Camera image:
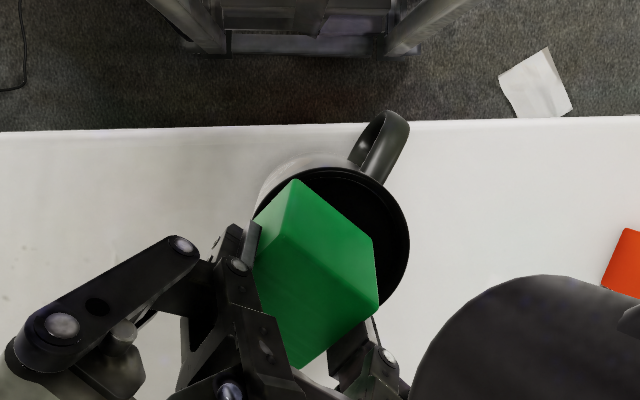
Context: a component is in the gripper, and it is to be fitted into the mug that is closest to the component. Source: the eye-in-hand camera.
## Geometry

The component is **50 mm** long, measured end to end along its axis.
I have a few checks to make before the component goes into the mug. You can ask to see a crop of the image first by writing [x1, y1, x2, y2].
[140, 70, 460, 390]
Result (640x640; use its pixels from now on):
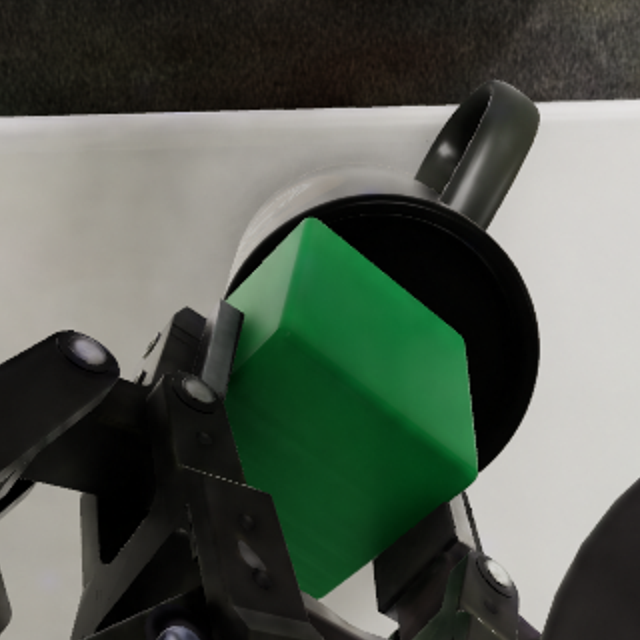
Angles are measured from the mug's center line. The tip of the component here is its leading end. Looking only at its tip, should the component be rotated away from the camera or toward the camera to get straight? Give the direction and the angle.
Away from the camera, 16°
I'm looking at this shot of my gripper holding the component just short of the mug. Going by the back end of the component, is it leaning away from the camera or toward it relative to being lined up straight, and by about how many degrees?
Away from the camera, 16°
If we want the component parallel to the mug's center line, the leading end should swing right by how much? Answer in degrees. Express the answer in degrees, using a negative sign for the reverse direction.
-10
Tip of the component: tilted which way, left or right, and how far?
10° to the right
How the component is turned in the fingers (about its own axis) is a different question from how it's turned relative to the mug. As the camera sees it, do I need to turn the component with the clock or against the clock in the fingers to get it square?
against
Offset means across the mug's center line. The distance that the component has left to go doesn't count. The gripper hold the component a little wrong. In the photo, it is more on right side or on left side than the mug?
Left side
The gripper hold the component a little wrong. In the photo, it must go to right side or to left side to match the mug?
Right side
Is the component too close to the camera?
Yes.
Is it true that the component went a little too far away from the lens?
No
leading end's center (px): (323, 340)
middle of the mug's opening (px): (379, 360)
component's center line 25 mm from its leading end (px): (313, 403)
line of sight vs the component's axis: 34 deg
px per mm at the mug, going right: 3.8
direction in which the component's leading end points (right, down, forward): [0.05, -0.47, 0.88]
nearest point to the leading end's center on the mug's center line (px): (383, 375)
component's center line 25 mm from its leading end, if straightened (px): (326, 372)
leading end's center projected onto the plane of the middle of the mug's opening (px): (322, 327)
